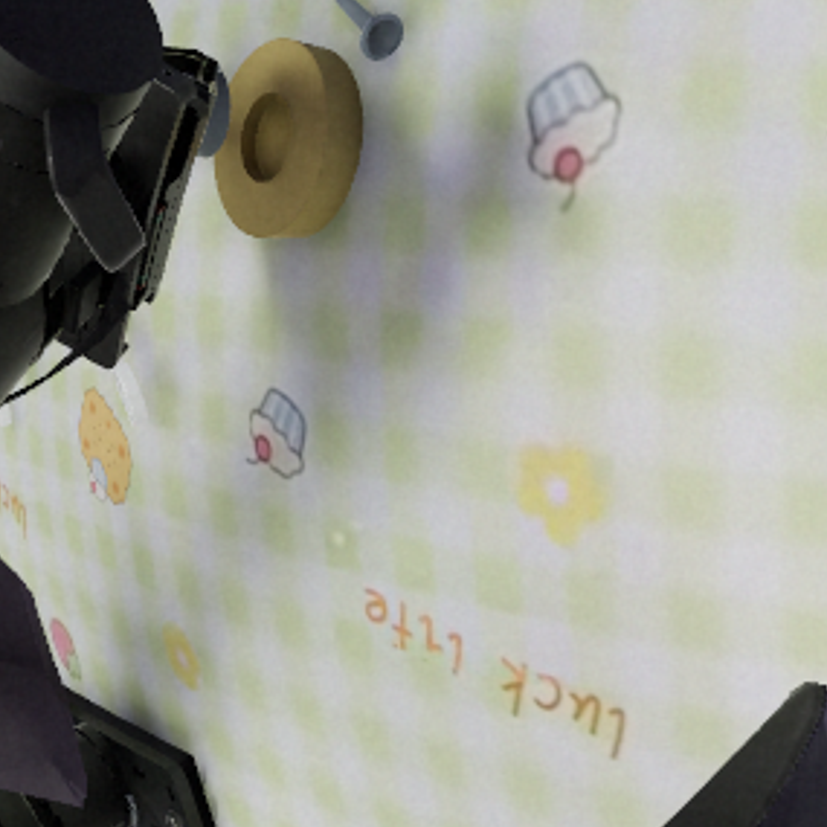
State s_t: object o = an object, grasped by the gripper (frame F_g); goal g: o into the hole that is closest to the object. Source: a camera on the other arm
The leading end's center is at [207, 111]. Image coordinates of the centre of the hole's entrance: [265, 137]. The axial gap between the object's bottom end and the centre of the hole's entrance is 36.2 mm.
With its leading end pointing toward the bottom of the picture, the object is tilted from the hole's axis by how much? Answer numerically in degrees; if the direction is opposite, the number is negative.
-7

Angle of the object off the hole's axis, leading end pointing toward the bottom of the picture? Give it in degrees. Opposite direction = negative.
-7

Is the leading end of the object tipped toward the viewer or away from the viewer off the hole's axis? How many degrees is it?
1° toward

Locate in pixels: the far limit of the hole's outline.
[241, 133]

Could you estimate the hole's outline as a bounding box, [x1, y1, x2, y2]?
[240, 92, 291, 182]

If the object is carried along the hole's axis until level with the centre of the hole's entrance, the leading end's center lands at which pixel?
[270, 120]

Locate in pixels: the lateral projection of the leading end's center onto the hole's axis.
[202, 128]
